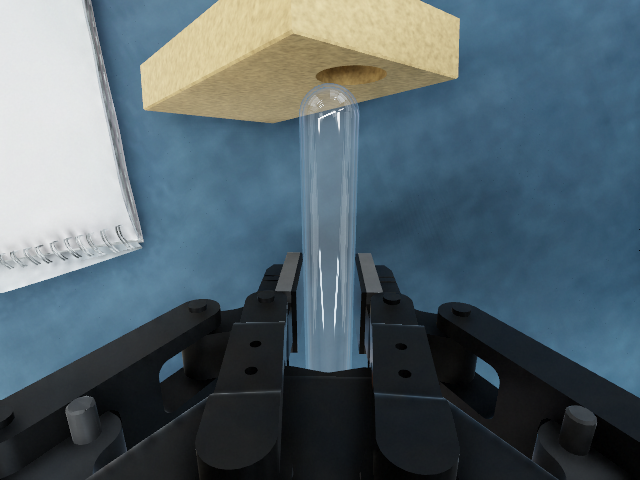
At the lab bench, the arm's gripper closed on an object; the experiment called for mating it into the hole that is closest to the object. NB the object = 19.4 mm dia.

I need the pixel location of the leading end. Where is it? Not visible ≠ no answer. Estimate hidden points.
(329, 83)
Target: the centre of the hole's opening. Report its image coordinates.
(351, 76)
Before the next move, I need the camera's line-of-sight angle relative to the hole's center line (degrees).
75 deg
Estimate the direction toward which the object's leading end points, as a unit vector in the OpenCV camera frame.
[-0.01, -0.92, -0.40]
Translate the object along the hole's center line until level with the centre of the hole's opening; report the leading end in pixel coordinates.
(329, 80)
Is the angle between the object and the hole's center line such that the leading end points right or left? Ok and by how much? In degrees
right, 1 deg
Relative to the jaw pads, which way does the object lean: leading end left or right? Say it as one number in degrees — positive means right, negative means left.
0
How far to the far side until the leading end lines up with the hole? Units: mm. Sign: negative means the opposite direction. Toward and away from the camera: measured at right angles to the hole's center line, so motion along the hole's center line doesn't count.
-3.8
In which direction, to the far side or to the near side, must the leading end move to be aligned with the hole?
near side
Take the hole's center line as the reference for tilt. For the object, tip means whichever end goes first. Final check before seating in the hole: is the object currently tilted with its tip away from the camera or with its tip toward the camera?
It is tilted with its tip 16° toward the camera.
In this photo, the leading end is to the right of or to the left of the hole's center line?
left
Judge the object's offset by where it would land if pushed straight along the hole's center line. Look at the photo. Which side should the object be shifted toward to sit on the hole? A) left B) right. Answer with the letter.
B
